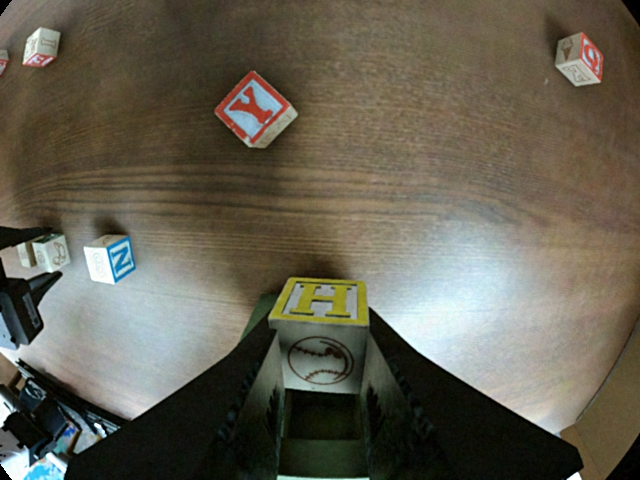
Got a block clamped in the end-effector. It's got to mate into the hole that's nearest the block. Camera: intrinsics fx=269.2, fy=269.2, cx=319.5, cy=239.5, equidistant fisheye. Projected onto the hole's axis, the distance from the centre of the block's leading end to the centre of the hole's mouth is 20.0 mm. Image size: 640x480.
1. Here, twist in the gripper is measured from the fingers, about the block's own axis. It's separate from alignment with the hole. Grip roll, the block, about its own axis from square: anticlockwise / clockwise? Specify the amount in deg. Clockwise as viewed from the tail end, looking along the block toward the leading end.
8 degrees clockwise

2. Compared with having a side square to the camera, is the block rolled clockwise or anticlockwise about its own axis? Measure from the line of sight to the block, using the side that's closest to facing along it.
clockwise

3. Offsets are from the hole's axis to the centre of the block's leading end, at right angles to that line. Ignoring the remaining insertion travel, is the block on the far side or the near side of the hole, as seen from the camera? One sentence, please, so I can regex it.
It is on the far side.

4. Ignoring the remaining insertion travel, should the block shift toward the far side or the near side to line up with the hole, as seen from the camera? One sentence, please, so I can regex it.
It should shift toward the near side.

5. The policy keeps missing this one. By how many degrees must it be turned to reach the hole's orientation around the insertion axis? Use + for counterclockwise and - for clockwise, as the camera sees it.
5°

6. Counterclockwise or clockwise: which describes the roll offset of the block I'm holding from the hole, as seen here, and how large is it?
Clockwise, 5°.

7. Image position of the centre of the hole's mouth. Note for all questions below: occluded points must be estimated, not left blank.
(322, 409)

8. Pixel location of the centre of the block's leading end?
(322, 364)

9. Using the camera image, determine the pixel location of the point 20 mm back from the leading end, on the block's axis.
(322, 322)

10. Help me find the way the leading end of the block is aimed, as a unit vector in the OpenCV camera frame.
[0.00, 0.96, 0.30]

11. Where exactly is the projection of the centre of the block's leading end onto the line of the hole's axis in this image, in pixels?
(322, 378)

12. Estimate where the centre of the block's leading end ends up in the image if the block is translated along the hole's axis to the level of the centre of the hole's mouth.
(322, 395)
